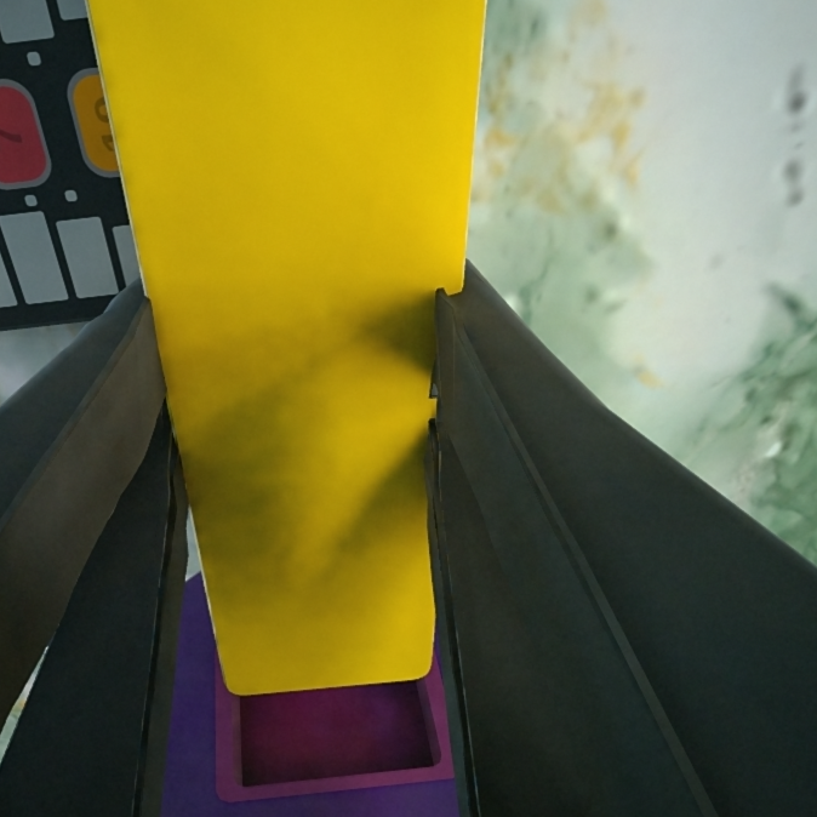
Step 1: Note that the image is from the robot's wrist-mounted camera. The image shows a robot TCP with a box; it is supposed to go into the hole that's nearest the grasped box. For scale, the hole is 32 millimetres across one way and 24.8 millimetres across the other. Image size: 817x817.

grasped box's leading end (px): [321, 625]
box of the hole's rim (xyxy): [230, 628, 444, 788]
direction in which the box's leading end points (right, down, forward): [0.08, 0.76, 0.65]
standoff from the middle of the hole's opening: 18.5 mm
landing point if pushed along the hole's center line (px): [328, 693]
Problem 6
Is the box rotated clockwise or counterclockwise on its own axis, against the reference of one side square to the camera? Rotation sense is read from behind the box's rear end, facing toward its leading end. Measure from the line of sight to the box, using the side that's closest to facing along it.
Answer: counterclockwise
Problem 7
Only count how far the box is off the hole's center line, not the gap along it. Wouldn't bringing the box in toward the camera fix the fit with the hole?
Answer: Yes
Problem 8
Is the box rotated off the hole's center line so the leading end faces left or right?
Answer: left
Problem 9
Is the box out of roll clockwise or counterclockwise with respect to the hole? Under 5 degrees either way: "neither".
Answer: neither
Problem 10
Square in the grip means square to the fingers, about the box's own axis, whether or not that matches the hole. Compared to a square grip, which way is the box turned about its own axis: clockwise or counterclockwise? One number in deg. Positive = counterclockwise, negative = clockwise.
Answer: 6
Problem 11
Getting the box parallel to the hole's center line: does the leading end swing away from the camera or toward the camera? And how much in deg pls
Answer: toward, 1 degree
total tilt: 2 degrees
